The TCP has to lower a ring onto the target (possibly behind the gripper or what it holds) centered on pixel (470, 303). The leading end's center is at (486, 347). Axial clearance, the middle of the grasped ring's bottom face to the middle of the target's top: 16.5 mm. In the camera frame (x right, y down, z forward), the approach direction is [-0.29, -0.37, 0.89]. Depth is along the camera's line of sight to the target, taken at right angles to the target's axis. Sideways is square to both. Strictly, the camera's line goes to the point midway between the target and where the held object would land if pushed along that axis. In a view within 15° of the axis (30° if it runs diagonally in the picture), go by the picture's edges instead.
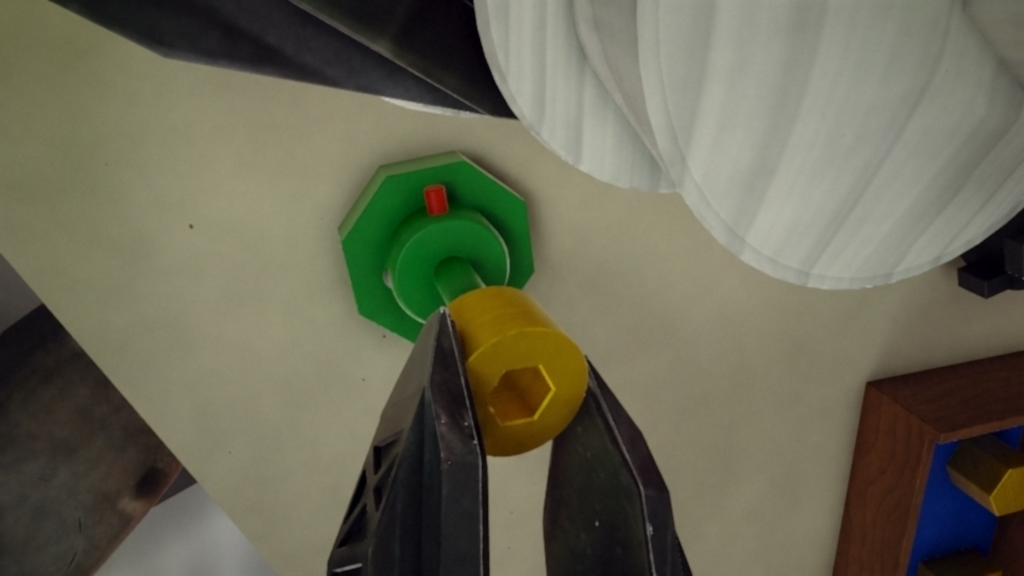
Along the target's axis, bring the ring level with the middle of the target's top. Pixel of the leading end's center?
(466, 313)
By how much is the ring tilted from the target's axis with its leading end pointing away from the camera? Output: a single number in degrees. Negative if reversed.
-6
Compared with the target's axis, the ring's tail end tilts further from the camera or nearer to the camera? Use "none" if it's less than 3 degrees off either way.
Further
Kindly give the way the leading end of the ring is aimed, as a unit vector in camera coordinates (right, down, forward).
[-0.37, -0.42, 0.83]
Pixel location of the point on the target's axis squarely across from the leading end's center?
(491, 336)
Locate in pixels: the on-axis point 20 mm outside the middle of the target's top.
(496, 344)
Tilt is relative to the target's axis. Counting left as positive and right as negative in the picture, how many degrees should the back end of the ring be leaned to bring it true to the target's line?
3°
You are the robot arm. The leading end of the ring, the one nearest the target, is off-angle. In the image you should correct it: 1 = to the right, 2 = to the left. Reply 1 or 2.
1
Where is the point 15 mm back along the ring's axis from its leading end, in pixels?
(516, 389)
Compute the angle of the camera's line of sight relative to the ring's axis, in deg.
37 degrees
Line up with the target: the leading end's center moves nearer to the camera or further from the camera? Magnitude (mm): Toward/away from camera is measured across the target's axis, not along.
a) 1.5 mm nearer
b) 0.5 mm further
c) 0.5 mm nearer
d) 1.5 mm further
a
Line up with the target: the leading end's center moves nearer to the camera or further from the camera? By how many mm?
Nearer, 1.5 mm
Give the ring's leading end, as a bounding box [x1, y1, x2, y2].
[420, 285, 548, 405]
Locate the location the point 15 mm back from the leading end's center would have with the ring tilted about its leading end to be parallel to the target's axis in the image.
(508, 385)
